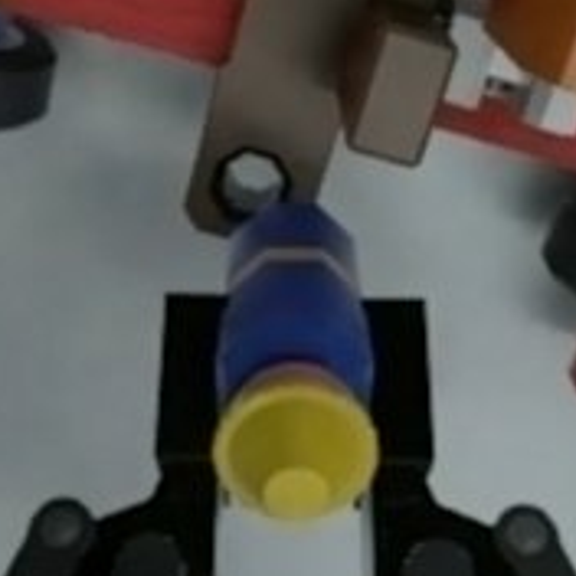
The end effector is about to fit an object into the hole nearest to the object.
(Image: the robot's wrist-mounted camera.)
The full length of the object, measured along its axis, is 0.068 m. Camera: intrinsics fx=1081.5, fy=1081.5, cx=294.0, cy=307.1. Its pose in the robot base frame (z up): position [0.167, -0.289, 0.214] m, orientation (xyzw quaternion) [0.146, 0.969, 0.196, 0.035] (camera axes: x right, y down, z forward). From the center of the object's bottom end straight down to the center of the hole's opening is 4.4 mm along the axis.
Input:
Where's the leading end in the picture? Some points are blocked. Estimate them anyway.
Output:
[291, 215]
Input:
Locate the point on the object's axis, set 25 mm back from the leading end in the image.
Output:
[292, 289]
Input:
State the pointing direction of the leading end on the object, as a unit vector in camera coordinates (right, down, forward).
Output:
[-0.01, -0.44, 0.90]
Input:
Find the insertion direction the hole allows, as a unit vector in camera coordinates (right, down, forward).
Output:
[0.01, -0.39, 0.92]
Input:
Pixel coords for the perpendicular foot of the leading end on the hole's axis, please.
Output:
[249, 196]
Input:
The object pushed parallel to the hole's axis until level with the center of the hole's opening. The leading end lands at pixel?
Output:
[291, 205]
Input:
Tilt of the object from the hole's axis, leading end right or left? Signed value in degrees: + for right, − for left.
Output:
-1
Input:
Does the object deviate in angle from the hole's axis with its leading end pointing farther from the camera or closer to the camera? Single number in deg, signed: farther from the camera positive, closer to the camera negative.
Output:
-3
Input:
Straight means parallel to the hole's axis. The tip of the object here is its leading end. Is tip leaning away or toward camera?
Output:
toward
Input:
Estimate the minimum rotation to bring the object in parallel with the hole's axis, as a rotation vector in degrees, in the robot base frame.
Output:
[4, 0, 0]
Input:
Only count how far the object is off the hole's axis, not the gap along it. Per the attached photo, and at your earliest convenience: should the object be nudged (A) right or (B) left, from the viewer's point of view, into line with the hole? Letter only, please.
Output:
B
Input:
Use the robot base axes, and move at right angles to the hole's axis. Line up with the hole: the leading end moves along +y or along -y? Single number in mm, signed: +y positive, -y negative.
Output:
-4.4
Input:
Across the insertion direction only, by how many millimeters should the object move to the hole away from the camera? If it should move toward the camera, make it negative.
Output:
-2.1 mm
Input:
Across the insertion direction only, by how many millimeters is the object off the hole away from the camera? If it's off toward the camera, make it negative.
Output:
+2.1 mm
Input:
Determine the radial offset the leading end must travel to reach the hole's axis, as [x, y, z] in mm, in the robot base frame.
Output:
[4.9, -4.4, 0.0]
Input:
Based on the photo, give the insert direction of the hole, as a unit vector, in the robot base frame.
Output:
[0.00, 0.00, -1.00]
